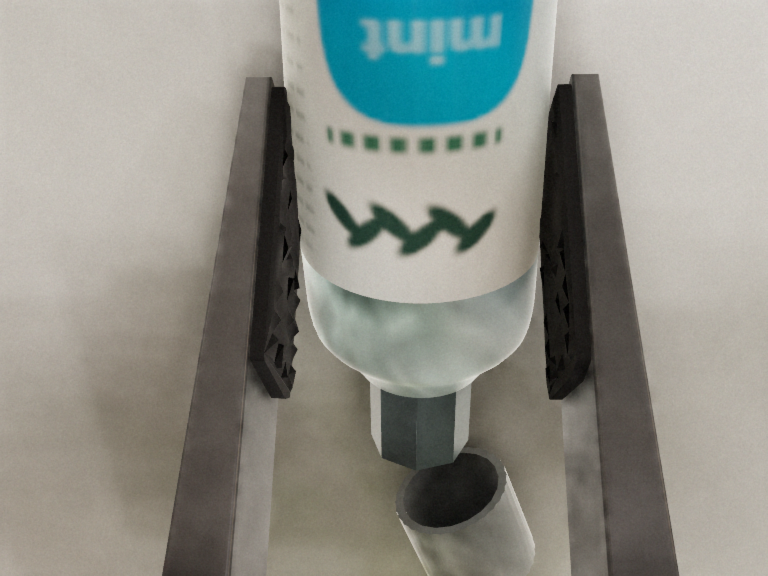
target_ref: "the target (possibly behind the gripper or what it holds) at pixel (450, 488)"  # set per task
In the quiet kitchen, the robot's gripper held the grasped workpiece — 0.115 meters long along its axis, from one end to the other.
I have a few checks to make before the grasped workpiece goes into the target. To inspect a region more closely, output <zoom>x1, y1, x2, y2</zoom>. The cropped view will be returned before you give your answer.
<zoom>100, 126, 550, 576</zoom>
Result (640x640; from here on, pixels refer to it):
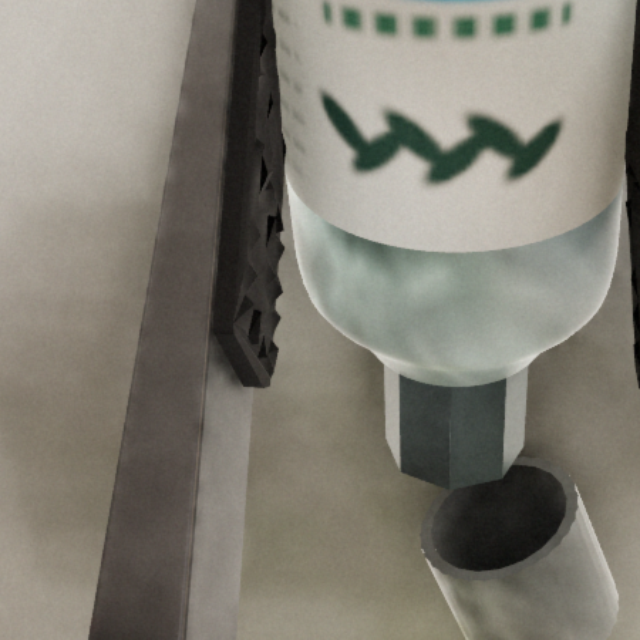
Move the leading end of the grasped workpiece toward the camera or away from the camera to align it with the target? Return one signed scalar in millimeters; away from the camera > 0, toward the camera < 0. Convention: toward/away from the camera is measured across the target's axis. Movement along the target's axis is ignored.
-0.8
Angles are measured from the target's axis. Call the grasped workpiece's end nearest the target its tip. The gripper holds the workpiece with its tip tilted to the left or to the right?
The tip is tilted to the left.
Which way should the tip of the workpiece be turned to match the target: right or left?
Right
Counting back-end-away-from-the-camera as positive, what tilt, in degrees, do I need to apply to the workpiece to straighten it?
6 degrees
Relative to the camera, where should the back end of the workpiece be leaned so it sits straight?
Away from the camera
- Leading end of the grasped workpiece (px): (454, 442)
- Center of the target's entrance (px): (497, 515)
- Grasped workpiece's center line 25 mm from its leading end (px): (454, 296)
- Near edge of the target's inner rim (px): (519, 562)
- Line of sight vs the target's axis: 49°
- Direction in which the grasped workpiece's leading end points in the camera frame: [0.02, 0.86, 0.50]
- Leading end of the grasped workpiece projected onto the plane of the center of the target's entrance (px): (487, 516)
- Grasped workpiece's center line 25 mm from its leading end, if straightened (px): (391, 303)
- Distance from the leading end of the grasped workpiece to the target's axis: 1.6 mm
